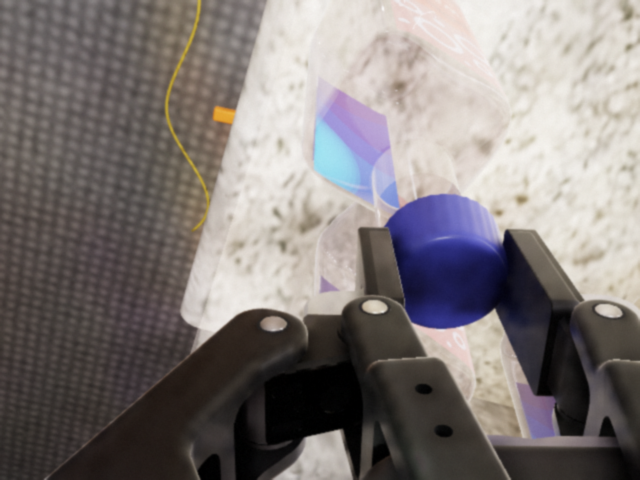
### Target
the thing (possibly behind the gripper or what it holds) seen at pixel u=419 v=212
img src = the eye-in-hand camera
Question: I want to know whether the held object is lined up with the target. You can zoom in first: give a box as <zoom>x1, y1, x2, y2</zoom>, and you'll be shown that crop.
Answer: <zoom>290, 30, 550, 290</zoom>
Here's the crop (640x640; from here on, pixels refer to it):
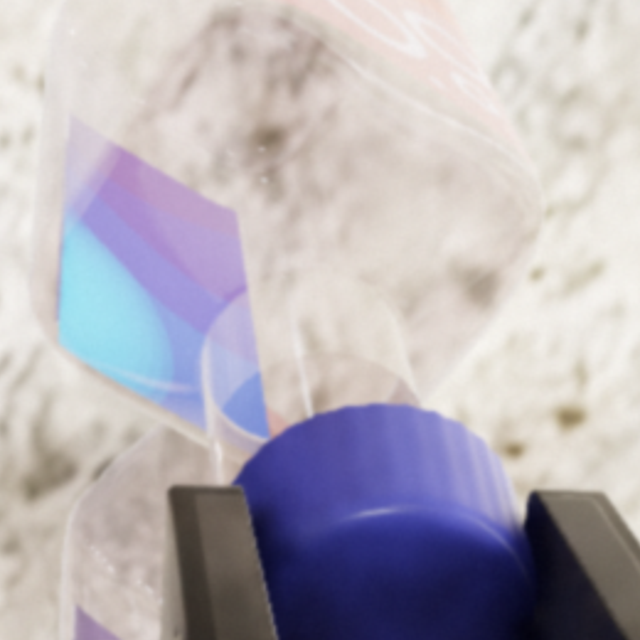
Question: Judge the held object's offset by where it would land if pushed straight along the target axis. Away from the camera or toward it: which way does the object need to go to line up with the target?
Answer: away
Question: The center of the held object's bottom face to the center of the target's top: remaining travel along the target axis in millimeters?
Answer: 23.8 mm
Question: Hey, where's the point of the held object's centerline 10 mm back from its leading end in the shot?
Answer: (378, 587)
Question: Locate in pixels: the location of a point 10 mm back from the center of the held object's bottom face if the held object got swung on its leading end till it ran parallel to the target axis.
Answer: (378, 585)
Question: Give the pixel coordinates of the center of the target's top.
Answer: (319, 448)
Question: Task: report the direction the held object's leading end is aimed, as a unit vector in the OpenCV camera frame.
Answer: [0.01, -0.59, 0.81]
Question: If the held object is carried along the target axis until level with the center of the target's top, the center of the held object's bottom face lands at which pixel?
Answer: (341, 412)
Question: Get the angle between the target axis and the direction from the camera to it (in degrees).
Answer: 33°
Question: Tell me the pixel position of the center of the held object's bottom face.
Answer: (366, 528)
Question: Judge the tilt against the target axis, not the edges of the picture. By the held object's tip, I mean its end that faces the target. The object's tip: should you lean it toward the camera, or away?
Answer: away
